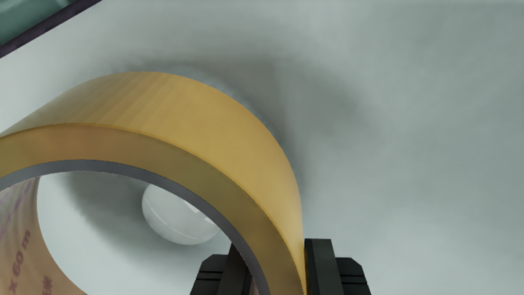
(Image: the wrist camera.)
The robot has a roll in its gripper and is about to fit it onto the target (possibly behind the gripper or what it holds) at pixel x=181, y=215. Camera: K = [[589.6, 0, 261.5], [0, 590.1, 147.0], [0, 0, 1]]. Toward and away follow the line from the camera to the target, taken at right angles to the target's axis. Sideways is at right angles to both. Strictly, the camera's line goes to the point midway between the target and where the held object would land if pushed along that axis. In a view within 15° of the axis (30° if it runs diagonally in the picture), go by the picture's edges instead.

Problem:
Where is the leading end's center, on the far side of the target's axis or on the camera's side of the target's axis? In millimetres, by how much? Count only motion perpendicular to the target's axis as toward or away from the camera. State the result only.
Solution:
camera's side, 2.9 mm
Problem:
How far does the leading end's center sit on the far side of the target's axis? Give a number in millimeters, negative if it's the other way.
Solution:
-2.9
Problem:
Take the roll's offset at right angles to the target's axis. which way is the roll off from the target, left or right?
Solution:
left
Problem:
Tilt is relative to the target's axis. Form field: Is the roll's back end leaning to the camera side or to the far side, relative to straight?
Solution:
The back end leans 10.9° to the camera side.
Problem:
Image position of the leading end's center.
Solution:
(152, 217)
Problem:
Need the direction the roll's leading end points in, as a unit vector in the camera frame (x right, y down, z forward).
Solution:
[0.04, -0.32, 0.95]
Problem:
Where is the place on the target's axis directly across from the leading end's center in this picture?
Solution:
(173, 234)
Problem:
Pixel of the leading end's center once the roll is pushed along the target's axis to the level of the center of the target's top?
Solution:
(161, 199)
